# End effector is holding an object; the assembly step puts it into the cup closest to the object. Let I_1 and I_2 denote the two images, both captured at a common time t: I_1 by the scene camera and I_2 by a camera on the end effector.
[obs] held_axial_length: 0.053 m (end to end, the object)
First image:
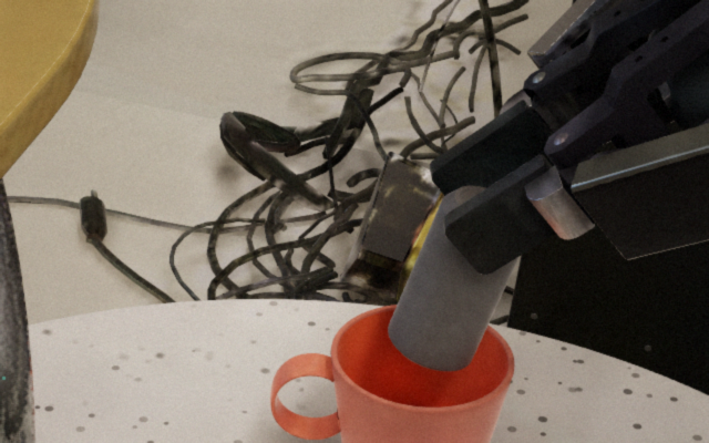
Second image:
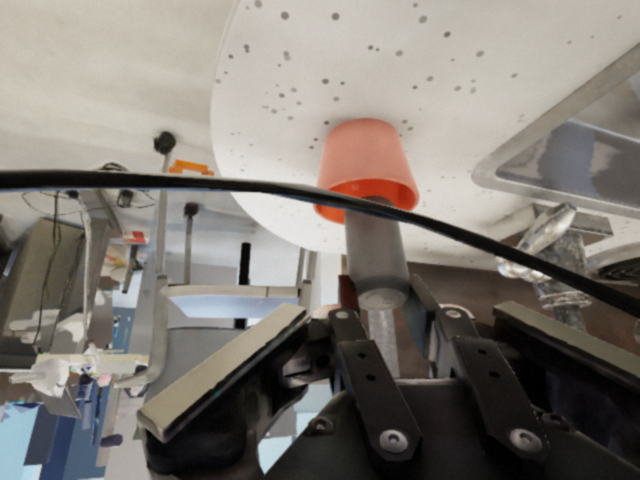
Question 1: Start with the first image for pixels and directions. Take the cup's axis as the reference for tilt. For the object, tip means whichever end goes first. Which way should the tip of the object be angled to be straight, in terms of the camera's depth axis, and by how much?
Away from the camera, 2°
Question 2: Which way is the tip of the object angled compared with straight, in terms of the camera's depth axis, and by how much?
Toward the camera, 2°
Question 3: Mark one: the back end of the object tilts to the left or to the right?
right
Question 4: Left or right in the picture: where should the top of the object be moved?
Left
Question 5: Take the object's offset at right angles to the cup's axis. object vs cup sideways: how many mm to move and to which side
1.4 mm, left
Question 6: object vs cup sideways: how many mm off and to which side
1.4 mm, right
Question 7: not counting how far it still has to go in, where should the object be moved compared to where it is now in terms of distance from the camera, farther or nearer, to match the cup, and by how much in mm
farther, 1.8 mm
